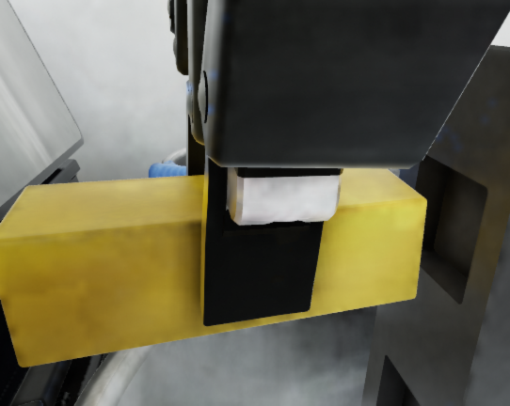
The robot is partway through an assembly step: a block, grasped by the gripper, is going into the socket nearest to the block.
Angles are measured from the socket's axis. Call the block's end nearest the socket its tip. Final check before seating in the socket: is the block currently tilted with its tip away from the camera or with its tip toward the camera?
It is tilted with its tip 3° toward the camera.

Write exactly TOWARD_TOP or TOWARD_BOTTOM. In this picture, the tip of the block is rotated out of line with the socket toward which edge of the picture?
TOWARD_TOP

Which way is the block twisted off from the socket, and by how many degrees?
Clockwise, 2°

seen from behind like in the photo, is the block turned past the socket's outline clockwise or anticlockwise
clockwise

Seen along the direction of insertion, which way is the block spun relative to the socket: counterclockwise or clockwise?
It's spun clockwise.

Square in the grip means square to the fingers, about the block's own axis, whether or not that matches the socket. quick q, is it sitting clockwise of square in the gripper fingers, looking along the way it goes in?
no
